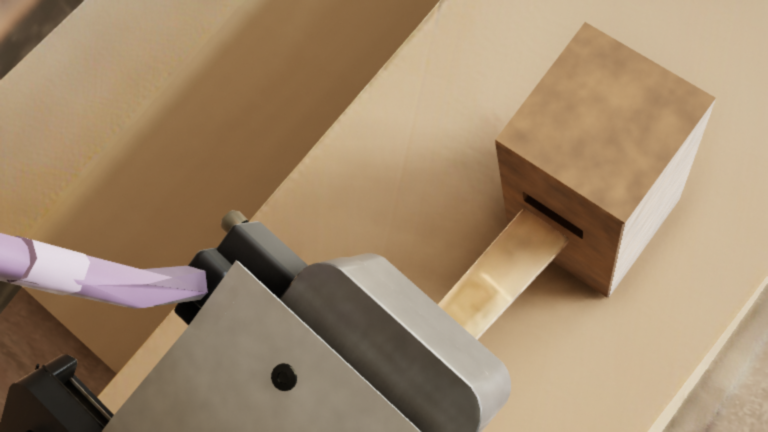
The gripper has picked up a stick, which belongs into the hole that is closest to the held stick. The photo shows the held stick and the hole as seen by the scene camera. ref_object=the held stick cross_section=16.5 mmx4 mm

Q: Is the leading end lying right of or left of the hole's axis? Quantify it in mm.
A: 0.5 mm right
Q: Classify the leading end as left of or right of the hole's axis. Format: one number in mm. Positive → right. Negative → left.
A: 0.5
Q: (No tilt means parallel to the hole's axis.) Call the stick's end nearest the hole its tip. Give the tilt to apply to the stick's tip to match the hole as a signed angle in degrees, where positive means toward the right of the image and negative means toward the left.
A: -5°
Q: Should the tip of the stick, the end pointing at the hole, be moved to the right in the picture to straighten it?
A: No
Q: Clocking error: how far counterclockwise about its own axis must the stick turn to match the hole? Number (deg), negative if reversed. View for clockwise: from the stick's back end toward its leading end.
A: 3
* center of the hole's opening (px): [552, 215]
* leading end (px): [548, 223]
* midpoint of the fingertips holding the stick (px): [396, 387]
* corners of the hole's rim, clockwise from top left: [522, 190], [583, 231], [582, 239], [523, 200]
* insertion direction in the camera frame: [0.60, -0.78, 0.15]
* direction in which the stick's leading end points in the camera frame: [0.67, -0.73, 0.11]
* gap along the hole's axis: 2.3 mm
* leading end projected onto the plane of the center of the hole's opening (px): [553, 217]
